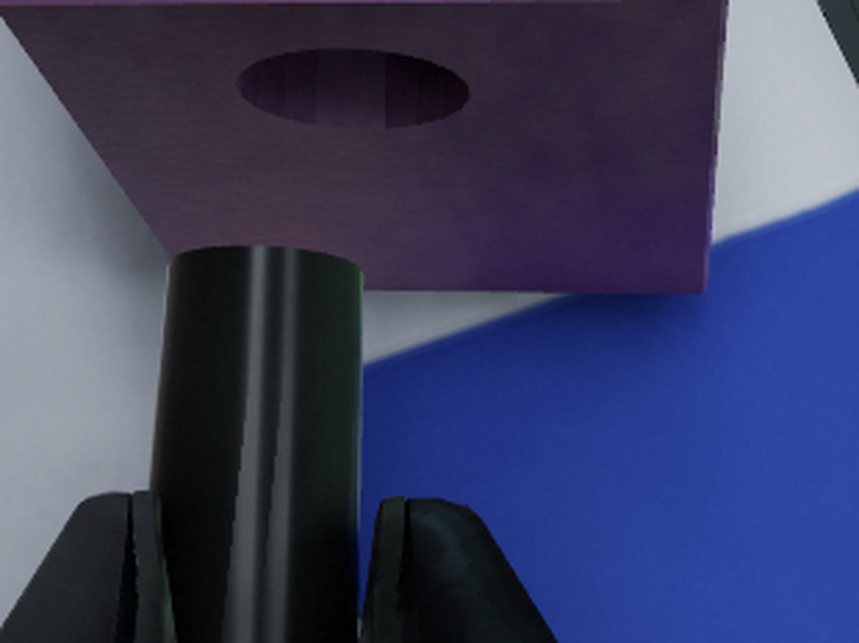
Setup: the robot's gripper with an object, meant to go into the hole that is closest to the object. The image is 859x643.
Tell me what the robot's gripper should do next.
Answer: Move the object 3.7 mm to the right. Then push it straight in.

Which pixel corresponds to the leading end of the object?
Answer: [265, 269]

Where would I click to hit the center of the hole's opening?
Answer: [352, 90]

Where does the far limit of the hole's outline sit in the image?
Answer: [349, 129]

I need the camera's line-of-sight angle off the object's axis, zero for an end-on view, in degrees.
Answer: 77

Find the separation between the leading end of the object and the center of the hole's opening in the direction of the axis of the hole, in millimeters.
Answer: 8.8

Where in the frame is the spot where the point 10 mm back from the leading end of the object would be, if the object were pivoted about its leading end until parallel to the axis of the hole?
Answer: [252, 492]

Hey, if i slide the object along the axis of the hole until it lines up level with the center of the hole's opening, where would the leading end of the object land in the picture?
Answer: [276, 89]

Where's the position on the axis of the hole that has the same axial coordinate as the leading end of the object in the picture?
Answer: [345, 271]
